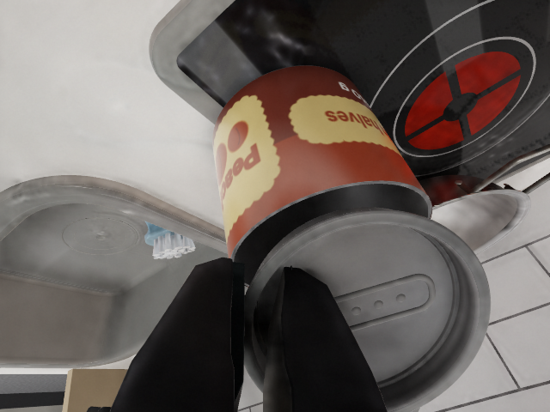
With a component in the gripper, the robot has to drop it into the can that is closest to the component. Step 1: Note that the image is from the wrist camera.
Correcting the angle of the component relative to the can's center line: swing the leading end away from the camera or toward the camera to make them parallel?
Toward

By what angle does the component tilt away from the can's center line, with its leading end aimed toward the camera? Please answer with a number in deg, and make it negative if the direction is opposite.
-36

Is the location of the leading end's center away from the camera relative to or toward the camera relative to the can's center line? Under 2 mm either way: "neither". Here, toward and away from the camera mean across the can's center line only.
neither

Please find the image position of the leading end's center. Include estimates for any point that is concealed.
[354, 307]

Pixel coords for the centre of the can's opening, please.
[331, 249]

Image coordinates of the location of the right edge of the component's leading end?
[457, 269]

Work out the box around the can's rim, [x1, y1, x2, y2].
[233, 184, 427, 291]

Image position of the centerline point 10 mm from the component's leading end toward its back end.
[366, 331]

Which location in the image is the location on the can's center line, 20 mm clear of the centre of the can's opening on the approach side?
[353, 309]

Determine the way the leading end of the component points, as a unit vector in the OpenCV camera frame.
[-0.06, -0.31, 0.95]

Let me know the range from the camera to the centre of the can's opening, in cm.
10.6 cm

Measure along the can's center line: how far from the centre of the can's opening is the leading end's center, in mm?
19 mm

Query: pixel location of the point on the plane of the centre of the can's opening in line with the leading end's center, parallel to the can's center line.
[332, 249]

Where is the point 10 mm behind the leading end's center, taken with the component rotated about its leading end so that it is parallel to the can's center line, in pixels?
[367, 343]

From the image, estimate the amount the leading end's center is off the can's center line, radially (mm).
1
